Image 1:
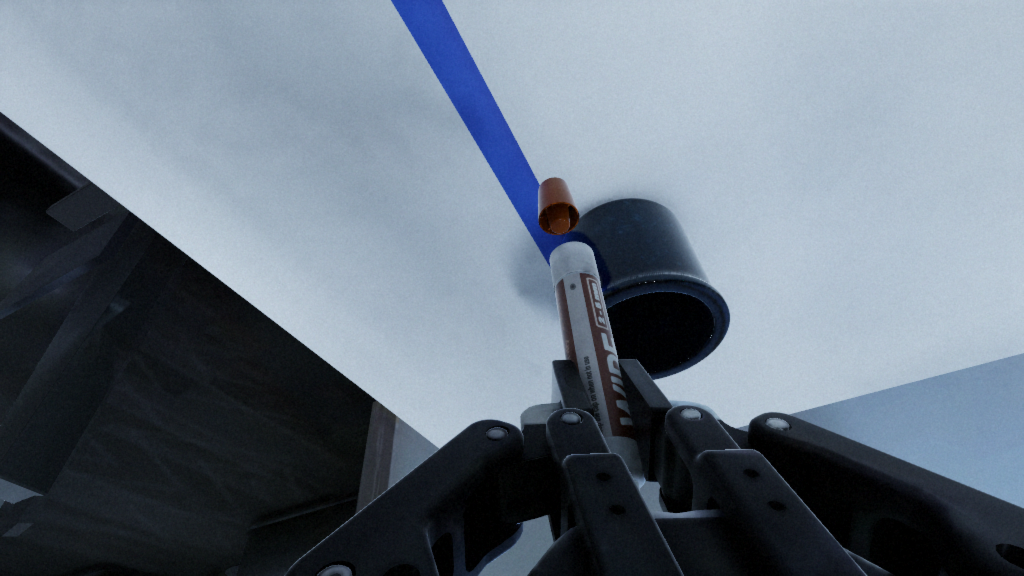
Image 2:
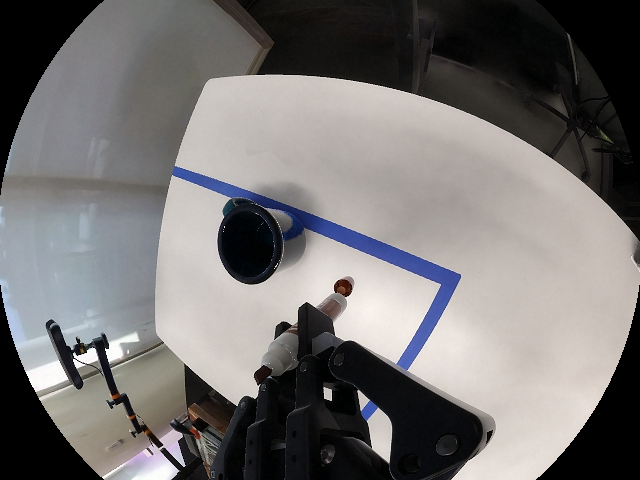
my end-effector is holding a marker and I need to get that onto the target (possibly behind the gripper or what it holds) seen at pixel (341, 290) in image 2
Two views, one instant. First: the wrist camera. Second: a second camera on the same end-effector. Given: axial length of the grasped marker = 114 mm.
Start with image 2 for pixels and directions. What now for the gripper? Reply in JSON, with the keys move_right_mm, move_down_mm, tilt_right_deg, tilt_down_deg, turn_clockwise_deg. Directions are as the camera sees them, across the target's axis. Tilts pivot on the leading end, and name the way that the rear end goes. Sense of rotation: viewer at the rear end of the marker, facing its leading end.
{"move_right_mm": -2.1, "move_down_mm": -4.0, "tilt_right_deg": 2, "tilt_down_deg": 2, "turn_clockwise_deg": 0}
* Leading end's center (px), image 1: (571, 257)
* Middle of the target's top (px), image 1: (560, 226)
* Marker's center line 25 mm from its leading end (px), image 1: (580, 304)
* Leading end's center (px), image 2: (336, 302)
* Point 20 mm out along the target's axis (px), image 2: (336, 296)
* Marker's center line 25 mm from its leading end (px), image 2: (327, 312)
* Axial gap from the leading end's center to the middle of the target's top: 0.025 m
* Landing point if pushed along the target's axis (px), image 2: (343, 294)
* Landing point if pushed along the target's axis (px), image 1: (563, 218)
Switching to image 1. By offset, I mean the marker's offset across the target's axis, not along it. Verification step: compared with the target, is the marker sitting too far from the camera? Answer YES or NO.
NO
